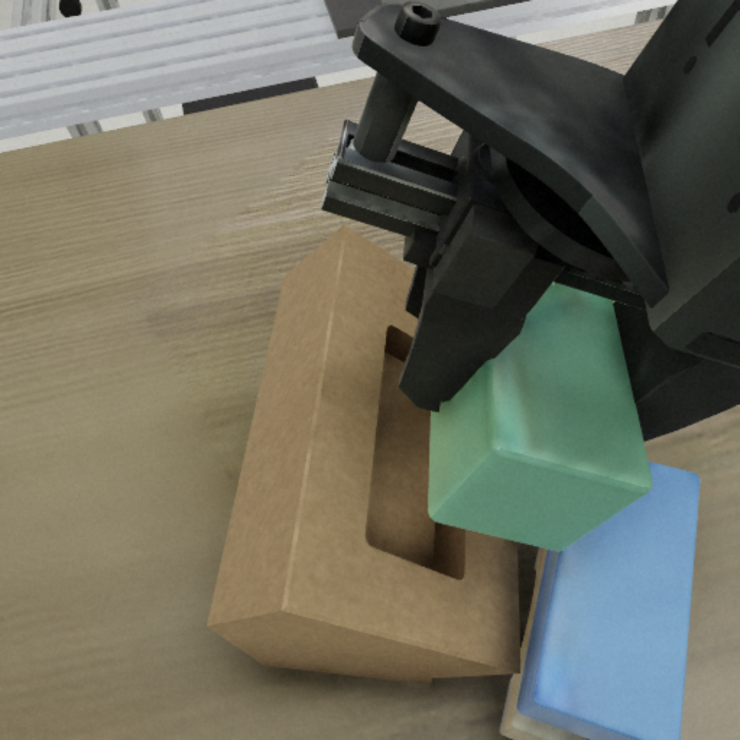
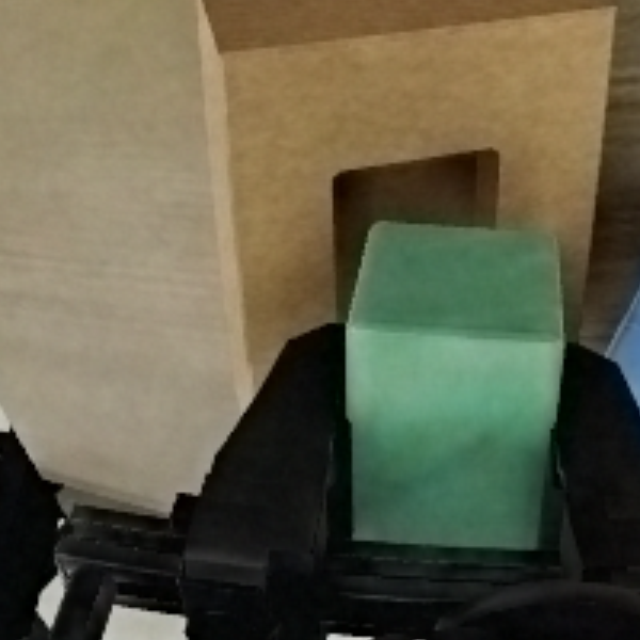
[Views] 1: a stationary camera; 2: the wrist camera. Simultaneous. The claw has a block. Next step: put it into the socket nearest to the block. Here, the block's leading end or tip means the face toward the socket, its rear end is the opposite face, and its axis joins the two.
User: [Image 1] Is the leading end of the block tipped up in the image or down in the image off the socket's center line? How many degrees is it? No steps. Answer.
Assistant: down, 18°
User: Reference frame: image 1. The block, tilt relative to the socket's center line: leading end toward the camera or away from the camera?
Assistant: away
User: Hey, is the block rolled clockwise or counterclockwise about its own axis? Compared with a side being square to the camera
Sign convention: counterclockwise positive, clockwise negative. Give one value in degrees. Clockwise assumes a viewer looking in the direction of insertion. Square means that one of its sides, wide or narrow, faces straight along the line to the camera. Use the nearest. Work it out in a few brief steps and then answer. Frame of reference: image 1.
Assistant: Across its leading end, its midline runs from x=428, y=401 to x=549, y=432
Square to the camera, that would run from x=439, y=375 to x=542, y=461
So it's rolled about 34° counterclockwise
So: 34
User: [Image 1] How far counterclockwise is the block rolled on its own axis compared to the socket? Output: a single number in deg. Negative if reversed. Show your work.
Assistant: Across its leading end, its midline runs from x=428, y=401 to x=549, y=432
Matched to the socket, that would run from x=428, y=403 to x=549, y=430
So it's rolled about 2° clockwise
So: -2
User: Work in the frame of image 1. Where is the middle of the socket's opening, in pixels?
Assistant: x=423, y=445
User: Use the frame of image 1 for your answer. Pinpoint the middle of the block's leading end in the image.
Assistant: x=490, y=417
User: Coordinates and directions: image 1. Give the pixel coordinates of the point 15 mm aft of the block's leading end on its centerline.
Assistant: x=522, y=379
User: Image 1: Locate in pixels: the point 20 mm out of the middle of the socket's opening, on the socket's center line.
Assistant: x=484, y=419
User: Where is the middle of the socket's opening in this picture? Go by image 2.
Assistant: x=416, y=295
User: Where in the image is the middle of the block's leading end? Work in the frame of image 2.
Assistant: x=456, y=371
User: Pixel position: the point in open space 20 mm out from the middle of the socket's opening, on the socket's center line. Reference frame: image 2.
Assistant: x=452, y=366
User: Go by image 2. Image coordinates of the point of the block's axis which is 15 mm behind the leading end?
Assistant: x=451, y=429
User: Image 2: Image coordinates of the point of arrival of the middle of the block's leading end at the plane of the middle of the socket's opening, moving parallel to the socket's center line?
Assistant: x=416, y=294
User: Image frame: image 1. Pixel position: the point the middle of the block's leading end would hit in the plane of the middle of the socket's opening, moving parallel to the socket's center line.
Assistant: x=423, y=445
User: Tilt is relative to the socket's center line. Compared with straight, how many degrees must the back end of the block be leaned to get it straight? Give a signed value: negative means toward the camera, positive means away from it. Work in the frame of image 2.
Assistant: +14°
